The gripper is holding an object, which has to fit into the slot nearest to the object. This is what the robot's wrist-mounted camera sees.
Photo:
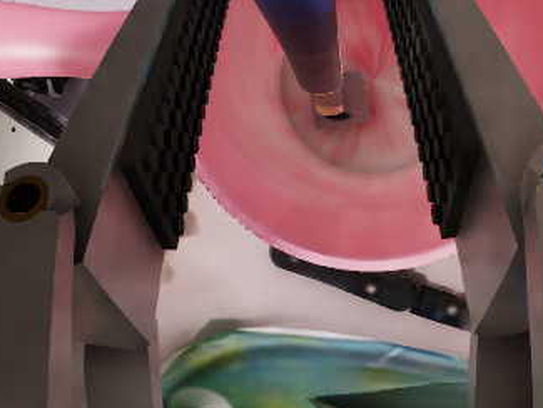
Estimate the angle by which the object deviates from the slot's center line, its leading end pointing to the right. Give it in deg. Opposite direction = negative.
-1
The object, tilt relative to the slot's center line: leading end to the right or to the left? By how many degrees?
left, 1°
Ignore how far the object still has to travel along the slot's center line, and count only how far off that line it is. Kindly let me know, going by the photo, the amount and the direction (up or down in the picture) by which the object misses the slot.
Up, 1.6 mm
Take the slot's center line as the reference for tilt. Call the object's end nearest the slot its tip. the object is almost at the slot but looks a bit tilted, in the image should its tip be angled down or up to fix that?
its tip should be angled up.
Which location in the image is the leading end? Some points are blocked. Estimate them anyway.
(331, 113)
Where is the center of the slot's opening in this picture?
(337, 116)
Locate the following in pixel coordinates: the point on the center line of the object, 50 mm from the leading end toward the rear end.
(323, 82)
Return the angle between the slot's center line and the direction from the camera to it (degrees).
4°
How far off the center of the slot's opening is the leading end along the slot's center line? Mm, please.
Hard to tell when looking along the axis: roughly 0 to 14 mm. A look from the side would help.
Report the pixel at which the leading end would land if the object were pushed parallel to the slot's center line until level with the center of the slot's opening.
(332, 113)
